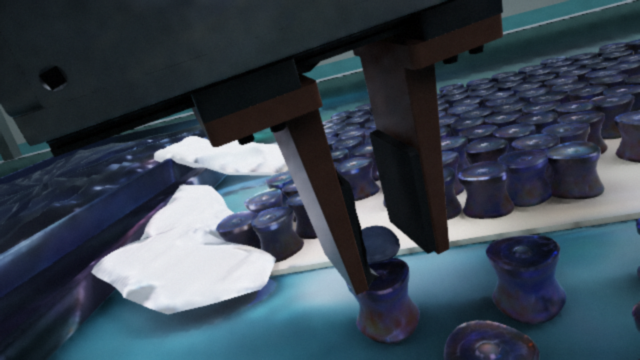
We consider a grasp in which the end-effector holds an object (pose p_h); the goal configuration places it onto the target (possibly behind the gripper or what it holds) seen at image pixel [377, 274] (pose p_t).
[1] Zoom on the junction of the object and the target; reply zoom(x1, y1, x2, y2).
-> zoom(300, 210, 430, 340)
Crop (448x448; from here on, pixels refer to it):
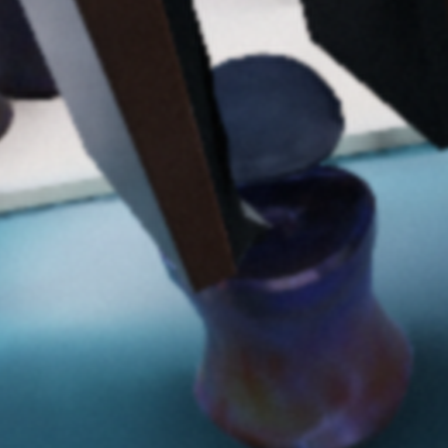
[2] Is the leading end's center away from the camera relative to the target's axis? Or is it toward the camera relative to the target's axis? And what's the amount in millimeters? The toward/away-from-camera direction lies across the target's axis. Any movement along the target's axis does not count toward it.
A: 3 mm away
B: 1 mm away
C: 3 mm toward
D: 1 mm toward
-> A
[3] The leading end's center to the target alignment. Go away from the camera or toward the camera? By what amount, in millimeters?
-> toward, 3 mm
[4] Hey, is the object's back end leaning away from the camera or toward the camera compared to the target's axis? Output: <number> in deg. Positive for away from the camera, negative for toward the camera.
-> -12.2
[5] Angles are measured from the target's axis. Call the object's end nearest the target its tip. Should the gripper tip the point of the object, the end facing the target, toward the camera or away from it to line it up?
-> Toward the camera
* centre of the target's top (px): x=266, y=220
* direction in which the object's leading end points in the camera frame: [0.22, 0.84, 0.50]
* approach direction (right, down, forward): [0.25, 0.92, 0.30]
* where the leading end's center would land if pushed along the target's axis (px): x=269, y=206
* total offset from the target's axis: 3 mm
